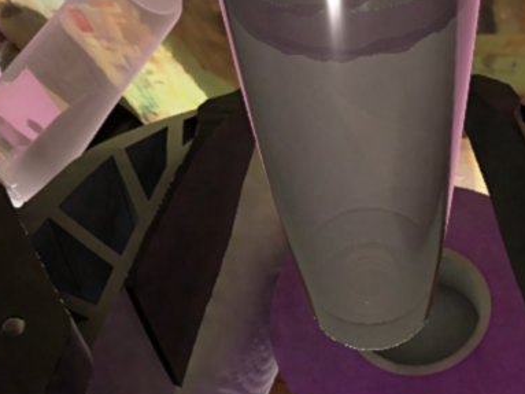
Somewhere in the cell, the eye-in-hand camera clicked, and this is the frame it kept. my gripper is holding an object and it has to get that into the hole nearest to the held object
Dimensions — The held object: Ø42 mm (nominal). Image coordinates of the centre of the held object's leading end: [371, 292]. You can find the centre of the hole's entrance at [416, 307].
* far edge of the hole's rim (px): [395, 256]
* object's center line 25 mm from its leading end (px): [368, 264]
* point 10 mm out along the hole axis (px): [413, 297]
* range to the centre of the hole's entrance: 20.6 cm
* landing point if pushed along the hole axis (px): [374, 298]
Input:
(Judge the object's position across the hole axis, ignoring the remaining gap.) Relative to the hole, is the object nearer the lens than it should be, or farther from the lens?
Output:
Farther
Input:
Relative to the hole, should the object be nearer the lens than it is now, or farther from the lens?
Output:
Nearer
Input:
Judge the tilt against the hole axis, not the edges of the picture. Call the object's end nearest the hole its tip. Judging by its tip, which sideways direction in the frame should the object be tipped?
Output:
Right
